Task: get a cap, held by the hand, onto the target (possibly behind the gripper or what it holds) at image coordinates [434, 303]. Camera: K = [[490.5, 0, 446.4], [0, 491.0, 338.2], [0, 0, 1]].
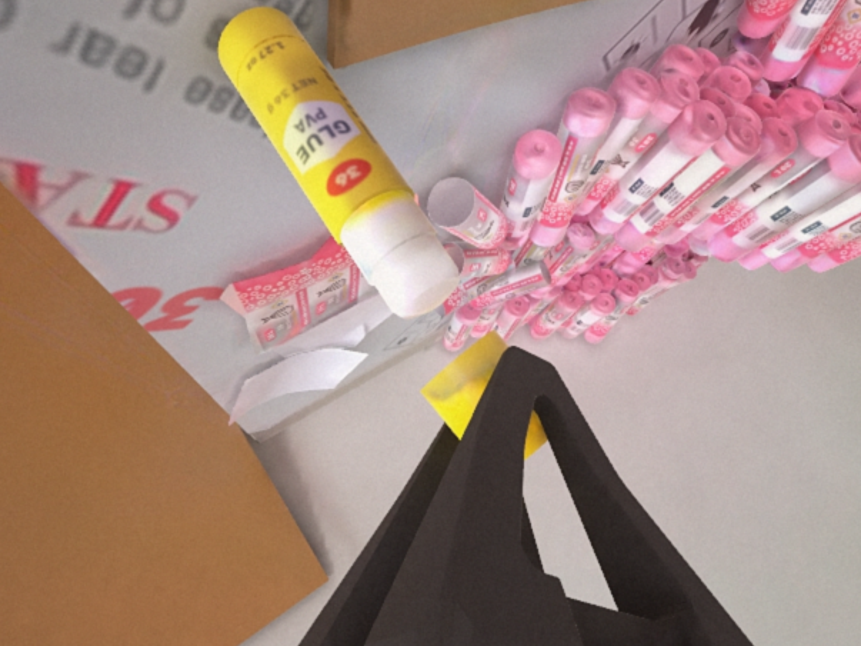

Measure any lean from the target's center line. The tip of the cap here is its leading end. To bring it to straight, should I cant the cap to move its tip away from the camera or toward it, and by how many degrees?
Tip away from the camera, 6°
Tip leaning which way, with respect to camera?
Toward the camera.
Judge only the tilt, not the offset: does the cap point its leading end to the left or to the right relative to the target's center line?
Left
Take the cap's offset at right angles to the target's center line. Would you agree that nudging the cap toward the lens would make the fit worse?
No
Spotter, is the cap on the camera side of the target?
No
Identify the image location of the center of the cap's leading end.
(457, 360)
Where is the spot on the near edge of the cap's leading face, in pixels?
(455, 358)
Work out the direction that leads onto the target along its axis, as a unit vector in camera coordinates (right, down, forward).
[-0.55, -0.81, 0.19]
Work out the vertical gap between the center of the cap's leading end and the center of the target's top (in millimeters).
15.1 mm
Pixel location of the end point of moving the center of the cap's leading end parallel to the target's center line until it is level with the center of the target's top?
(426, 315)
